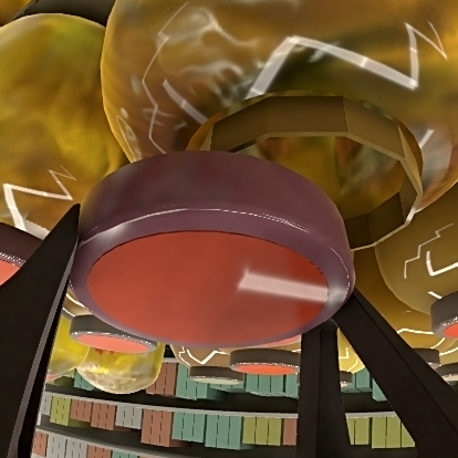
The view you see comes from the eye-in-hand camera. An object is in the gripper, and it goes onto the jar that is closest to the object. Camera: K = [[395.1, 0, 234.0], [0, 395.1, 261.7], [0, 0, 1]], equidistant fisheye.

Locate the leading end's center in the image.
(209, 252)
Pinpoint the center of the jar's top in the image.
(306, 208)
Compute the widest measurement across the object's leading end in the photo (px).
271
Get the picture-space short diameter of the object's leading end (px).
158
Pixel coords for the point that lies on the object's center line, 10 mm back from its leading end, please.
(208, 285)
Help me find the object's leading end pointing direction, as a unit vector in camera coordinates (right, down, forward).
[0.00, -0.85, 0.53]
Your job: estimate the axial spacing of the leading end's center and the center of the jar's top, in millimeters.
12
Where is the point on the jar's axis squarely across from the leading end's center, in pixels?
(307, 247)
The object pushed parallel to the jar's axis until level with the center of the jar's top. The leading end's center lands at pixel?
(213, 214)
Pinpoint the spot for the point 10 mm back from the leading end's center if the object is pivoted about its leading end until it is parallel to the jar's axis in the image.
(206, 287)
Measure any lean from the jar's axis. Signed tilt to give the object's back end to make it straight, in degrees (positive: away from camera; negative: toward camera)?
+8°
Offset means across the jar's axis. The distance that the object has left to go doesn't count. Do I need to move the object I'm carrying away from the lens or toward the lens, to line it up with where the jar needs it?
I need to move it toward the lens.
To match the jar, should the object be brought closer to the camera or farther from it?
Closer
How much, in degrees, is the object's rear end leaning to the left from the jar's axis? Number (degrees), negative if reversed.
-4
